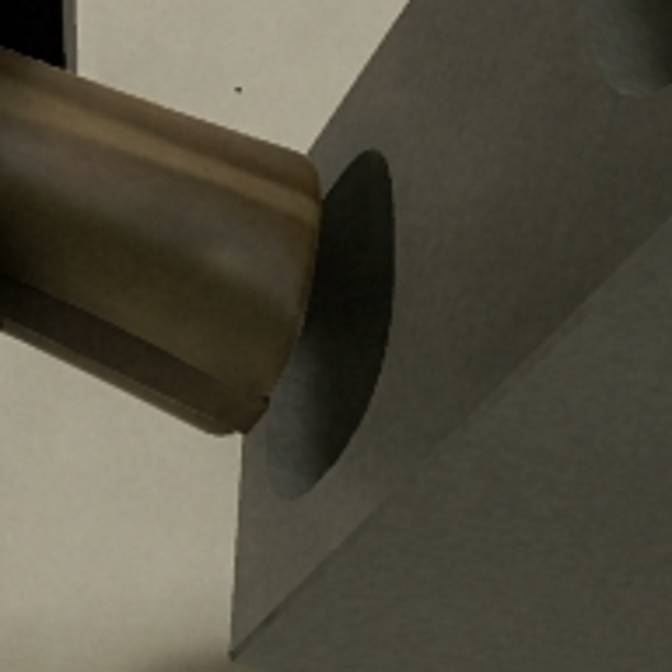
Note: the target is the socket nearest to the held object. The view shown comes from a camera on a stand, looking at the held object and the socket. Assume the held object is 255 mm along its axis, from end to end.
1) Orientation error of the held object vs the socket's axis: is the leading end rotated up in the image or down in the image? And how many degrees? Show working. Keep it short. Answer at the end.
Leading end at [277, 301]
20 mm back along its center line: [97, 226]
If it were straight, that would be at [94, 238]
The difference has a component of 12.7 px up in the image
At about 10.17 px/mm, that's 12.7 / 10.17 = 1.2 mm
Its rear end leans asin(1.2 / 20) = 3° that way, so its leading end points down in the image
Answer: 3° down
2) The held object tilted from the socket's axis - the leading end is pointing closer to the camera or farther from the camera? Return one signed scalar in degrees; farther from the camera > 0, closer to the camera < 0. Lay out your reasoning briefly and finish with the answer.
If it were straight, the held object would be seen about 72° from end-on
It's seen about 75° from end-on
Its rear end leans 75 - 72 = 3° farther from the camera, so its leading end points closer to the camera
Answer: -3
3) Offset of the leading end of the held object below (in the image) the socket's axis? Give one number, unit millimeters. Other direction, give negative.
-0.4
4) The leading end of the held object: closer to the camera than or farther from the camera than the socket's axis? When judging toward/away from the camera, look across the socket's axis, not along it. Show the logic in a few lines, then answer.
Leading end at [277, 301], socket at [326, 322]
Gap along the axis ≈ 4.3 mm
Pushed straight in, it lands at [314, 314]
Its miss has a component of 13.4 px farther from the camera
Scale that way ≈ 3.31 px/mm
Offset = 13.4 / 3.31 = 4.0 mm
Answer: farther
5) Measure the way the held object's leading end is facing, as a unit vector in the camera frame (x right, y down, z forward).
[0.92, 0.35, 0.18]
